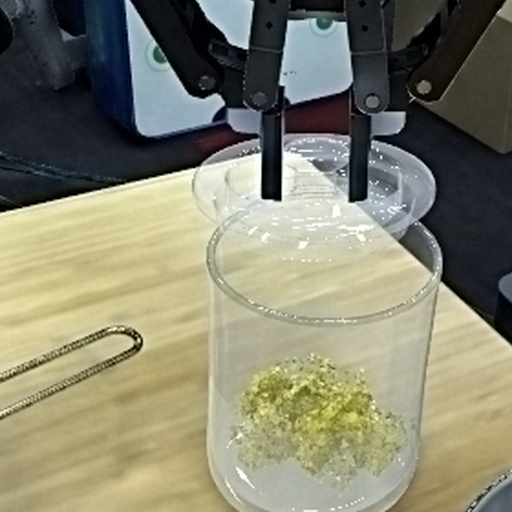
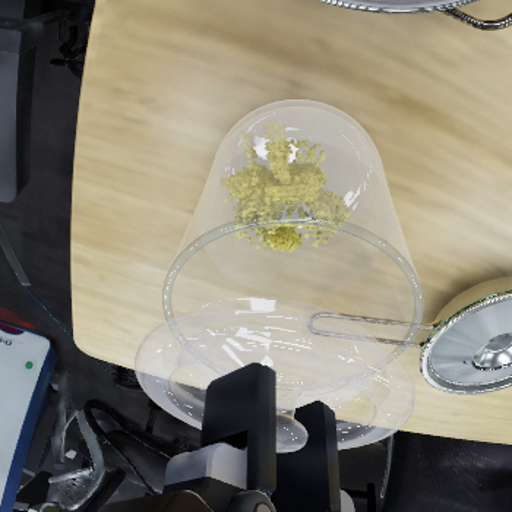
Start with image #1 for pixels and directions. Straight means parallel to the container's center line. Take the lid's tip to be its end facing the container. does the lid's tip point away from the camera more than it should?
no
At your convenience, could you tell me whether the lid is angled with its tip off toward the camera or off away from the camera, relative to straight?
Toward
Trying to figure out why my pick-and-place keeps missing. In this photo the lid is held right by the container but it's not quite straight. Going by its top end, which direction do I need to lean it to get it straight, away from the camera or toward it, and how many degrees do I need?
Toward the camera, 8°
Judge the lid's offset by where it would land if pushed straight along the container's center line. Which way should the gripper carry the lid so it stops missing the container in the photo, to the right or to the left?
It should carry it to the right.
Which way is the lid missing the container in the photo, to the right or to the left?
It's missing it to the left.
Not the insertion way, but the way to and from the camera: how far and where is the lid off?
8.9 mm too far from the camera
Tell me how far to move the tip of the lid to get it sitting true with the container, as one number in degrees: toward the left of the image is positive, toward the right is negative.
2°
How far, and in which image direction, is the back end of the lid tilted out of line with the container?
2° to the left
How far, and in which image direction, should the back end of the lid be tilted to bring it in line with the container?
2° to the right
